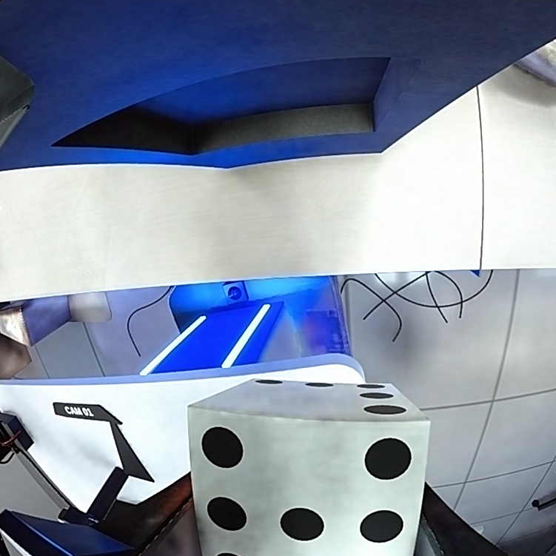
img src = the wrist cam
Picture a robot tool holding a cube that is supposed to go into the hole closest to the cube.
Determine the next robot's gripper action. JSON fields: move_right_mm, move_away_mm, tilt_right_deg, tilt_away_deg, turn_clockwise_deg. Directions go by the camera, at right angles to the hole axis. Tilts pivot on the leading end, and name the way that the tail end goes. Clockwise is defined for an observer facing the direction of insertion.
{"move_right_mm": -8.3, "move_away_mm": -2.2, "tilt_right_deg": 10, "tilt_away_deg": 27, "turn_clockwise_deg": 0}
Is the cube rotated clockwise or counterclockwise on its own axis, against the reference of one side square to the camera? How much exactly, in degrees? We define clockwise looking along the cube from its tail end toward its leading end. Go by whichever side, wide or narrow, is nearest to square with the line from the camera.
counterclockwise, 5 degrees
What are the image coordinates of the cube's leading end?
[314, 393]
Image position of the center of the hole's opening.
[250, 122]
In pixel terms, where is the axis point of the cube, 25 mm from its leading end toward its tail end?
[313, 466]
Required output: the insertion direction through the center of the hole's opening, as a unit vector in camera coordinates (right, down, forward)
[-0.07, -0.93, -0.36]
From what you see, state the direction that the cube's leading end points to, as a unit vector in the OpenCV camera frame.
[0.03, -0.99, 0.13]
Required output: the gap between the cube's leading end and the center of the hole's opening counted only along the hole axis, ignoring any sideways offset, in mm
77.7 mm
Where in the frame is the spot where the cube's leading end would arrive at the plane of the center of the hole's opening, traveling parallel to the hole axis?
[286, 120]
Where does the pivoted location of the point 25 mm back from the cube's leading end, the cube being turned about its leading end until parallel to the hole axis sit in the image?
[322, 446]
